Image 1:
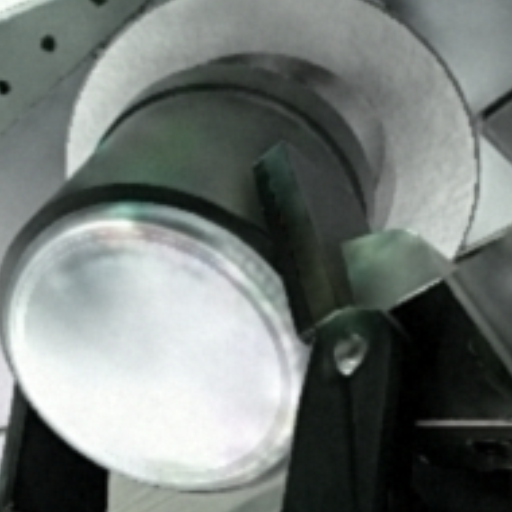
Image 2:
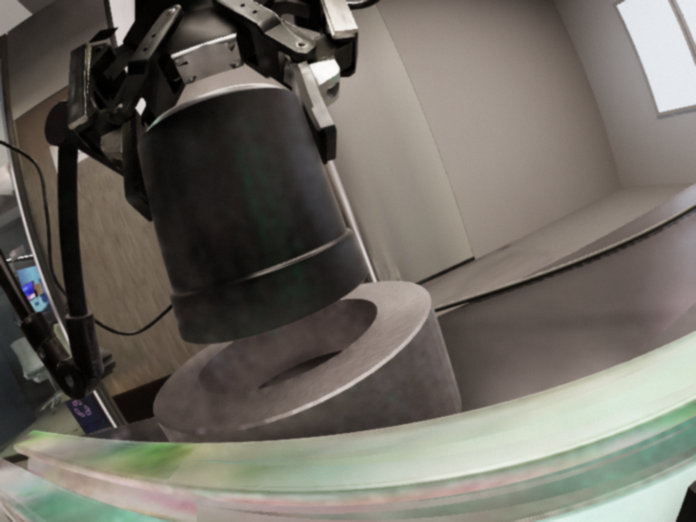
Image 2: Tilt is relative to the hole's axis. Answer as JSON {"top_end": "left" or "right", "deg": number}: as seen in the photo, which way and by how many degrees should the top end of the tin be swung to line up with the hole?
{"top_end": "left", "deg": 3}
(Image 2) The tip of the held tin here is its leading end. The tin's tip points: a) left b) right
a
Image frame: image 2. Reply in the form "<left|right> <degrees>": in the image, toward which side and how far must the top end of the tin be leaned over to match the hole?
left 3
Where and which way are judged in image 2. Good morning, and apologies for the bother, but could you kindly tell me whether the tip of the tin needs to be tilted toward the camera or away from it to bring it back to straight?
Toward
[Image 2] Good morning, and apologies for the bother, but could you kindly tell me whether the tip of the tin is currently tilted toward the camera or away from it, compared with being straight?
Away
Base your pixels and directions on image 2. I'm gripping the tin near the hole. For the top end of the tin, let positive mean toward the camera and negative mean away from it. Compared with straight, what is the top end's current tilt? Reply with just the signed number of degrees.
3
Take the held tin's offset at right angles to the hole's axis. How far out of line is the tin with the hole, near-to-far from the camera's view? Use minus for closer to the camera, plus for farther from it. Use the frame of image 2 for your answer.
-5.8 mm
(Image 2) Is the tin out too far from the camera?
No
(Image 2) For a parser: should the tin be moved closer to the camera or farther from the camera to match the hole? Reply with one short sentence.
It should be moved farther from the camera.
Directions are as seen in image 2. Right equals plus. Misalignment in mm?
2.3 mm
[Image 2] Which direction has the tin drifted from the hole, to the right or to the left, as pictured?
It has drifted to the right.
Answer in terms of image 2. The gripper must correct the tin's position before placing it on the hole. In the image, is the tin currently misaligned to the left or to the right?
To the right
